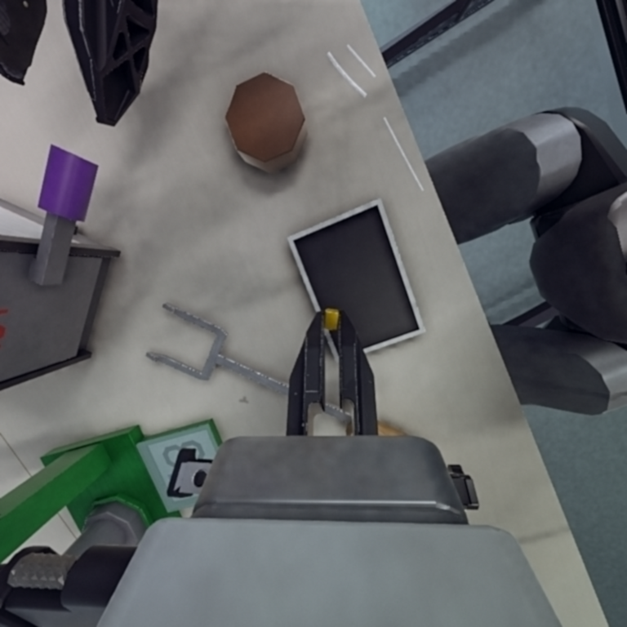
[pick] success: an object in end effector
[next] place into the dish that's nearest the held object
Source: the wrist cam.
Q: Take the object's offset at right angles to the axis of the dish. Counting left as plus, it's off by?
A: 16.8 mm
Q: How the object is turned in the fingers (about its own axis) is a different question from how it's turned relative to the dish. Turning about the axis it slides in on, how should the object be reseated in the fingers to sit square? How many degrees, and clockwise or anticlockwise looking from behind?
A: 9 degrees anticlockwise
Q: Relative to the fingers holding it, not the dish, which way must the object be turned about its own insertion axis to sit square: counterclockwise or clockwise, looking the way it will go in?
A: Counterclockwise
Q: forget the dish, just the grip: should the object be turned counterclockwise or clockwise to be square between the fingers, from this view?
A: counterclockwise
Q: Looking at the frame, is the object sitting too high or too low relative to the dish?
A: Too low
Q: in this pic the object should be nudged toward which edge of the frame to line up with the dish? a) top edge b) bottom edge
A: a
